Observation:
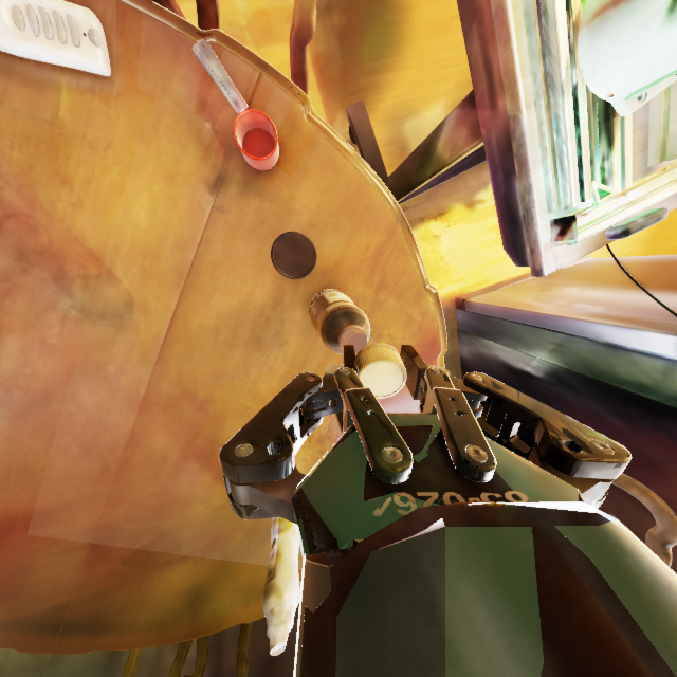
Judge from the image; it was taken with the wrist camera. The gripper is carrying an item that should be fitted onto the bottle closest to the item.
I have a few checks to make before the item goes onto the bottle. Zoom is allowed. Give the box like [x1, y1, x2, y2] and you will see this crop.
[320, 310, 430, 420]
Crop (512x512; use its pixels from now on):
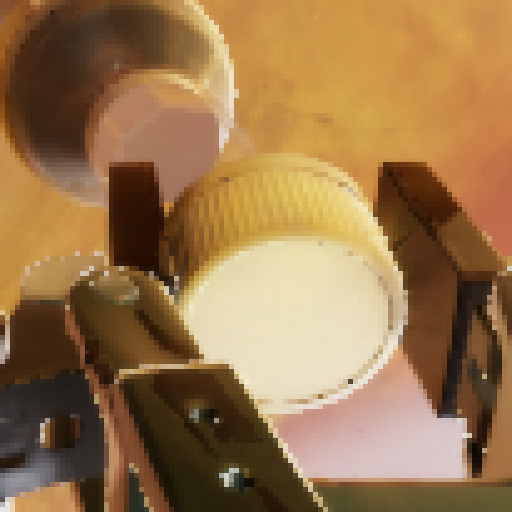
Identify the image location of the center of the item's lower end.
(265, 247)
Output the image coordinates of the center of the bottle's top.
(183, 171)
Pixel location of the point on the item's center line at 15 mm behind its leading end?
(283, 307)
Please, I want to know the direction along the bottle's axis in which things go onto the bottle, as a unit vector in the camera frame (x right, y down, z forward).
[-0.17, -0.28, 0.95]
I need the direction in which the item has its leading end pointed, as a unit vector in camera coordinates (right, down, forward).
[-0.01, -0.47, 0.88]
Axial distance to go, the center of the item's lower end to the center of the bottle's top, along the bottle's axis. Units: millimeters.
35 mm
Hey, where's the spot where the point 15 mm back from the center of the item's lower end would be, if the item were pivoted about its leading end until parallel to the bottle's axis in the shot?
(301, 287)
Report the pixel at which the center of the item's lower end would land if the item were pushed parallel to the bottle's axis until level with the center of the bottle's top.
(202, 175)
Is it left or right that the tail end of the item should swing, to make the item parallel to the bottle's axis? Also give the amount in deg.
9 deg right
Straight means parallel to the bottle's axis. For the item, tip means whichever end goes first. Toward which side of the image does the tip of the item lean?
Right
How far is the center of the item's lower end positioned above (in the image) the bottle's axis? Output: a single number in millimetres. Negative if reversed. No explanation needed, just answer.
-1
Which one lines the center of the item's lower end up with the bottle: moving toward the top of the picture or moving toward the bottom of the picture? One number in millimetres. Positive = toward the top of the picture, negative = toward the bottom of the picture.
1
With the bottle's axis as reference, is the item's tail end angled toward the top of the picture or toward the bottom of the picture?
down
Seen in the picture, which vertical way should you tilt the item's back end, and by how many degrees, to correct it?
Up, 12°
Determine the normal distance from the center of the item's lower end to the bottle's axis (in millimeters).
4
